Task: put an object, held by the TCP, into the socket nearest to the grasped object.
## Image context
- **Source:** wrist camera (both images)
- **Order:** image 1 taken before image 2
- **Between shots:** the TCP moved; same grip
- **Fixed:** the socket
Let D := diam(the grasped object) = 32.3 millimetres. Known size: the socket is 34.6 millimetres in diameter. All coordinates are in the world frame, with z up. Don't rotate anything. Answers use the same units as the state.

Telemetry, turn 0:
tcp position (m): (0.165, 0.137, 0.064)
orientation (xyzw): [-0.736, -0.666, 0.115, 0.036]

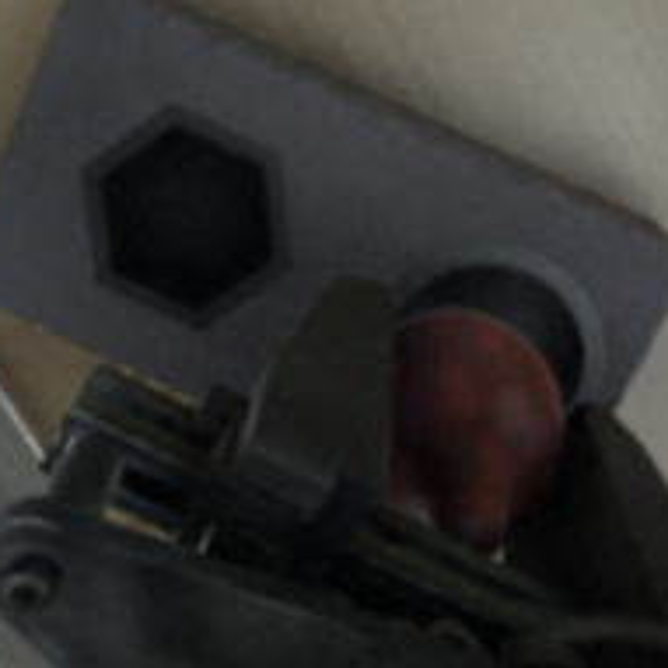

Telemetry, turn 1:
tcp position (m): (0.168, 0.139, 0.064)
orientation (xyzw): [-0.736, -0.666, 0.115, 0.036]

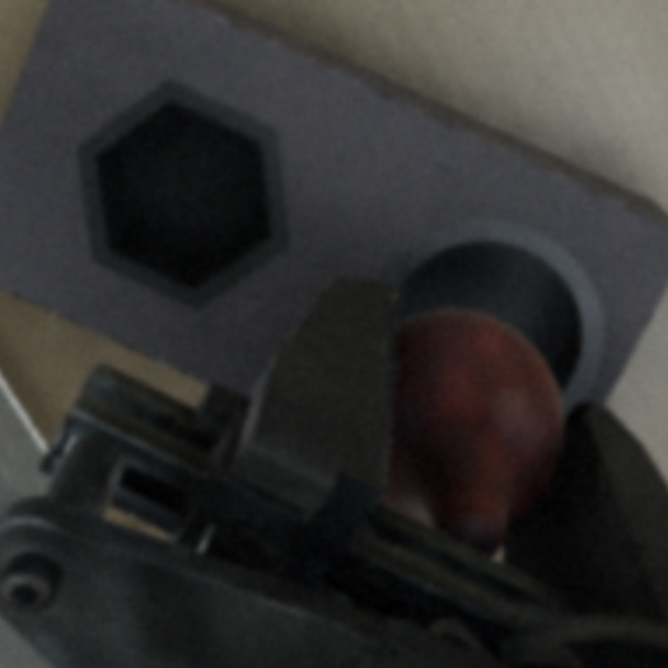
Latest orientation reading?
[-0.736, -0.666, 0.115, 0.036]
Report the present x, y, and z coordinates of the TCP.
(0.168, 0.139, 0.064)
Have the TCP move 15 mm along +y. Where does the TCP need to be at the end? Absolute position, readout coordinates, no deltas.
(0.168, 0.154, 0.064)
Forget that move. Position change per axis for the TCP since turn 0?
(0.003, 0.002, 0.000)
